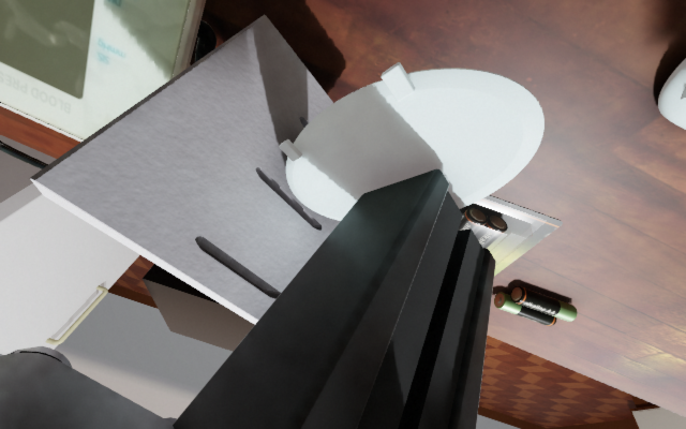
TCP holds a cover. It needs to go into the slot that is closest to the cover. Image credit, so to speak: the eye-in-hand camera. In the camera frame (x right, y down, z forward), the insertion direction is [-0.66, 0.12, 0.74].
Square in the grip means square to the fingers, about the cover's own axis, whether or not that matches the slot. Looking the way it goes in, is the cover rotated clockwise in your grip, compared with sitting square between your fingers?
No
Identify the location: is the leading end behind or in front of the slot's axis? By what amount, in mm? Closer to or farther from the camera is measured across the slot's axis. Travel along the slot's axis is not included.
behind, 2.4 mm
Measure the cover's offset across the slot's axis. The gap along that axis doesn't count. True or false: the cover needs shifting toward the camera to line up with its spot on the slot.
True
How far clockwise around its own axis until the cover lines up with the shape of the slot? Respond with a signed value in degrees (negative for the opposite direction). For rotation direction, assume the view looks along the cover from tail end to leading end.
-1
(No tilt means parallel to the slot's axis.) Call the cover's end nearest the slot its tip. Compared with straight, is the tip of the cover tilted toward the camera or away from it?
The tip is tilted 3° toward the camera.
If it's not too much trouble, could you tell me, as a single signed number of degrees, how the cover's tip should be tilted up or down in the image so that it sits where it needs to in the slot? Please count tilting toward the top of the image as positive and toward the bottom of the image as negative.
+2°
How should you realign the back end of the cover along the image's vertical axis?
Tilt it down
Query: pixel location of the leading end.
(299, 200)
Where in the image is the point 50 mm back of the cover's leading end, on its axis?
(434, 148)
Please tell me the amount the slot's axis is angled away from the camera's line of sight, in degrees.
32 degrees
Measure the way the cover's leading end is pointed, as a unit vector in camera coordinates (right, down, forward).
[-0.68, 0.18, 0.71]
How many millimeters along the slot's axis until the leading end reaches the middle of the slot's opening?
1.8 mm
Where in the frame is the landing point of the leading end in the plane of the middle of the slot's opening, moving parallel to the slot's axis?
(296, 201)
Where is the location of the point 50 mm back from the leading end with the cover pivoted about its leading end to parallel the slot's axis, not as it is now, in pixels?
(432, 160)
